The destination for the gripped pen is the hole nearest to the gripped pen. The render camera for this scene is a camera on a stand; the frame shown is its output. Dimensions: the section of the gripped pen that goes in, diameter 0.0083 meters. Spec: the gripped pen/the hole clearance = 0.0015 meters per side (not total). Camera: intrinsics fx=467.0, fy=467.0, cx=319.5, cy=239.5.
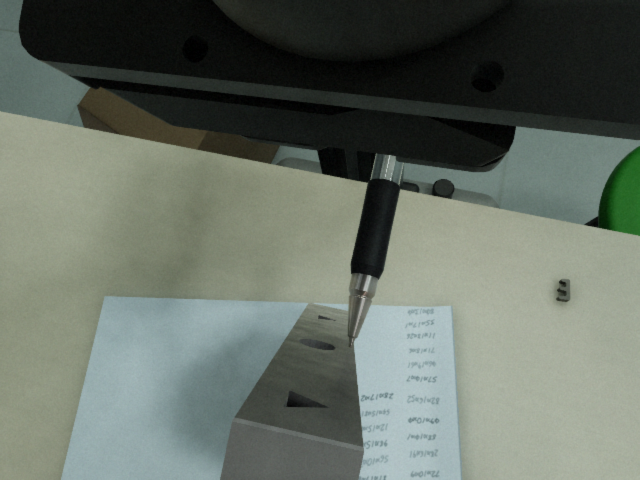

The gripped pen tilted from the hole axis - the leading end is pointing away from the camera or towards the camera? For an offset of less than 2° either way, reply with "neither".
towards
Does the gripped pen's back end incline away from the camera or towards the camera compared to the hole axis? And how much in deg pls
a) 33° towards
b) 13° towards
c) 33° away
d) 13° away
d
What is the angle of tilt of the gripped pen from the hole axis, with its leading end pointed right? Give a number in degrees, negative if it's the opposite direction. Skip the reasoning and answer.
-1
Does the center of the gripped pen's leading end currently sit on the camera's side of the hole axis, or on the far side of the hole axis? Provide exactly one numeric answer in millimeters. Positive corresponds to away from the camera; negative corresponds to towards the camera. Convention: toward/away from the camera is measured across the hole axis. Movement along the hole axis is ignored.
-0.8
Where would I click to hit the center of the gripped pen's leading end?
[350, 347]
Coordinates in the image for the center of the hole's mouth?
[317, 344]
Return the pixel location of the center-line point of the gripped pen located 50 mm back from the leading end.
[382, 193]
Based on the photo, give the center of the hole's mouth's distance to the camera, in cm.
14.5 cm
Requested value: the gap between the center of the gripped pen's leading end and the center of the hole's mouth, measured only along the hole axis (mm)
1.4 mm
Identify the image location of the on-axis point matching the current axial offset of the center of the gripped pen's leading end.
[318, 340]
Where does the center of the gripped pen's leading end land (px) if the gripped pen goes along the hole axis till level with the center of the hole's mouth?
[349, 352]
